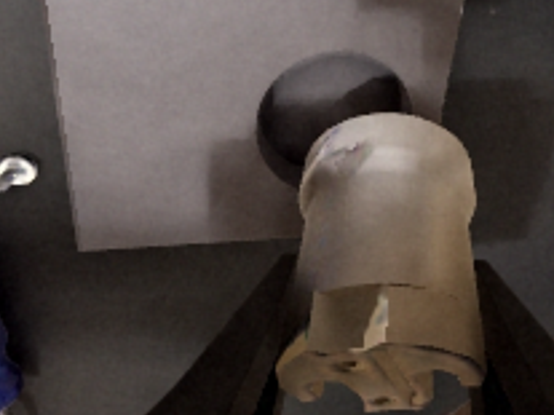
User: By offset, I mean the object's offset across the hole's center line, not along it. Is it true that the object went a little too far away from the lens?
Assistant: Yes
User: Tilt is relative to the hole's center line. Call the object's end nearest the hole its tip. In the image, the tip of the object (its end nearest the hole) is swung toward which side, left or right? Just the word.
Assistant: right
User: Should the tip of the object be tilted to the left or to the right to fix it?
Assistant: The tip should be tilted to the left.
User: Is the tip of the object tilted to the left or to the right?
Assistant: The tip is tilted to the right.
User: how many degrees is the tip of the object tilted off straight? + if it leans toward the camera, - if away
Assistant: +12°
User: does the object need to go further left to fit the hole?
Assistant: yes
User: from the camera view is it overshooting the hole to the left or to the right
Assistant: to the right
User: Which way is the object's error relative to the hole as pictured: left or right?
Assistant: Right
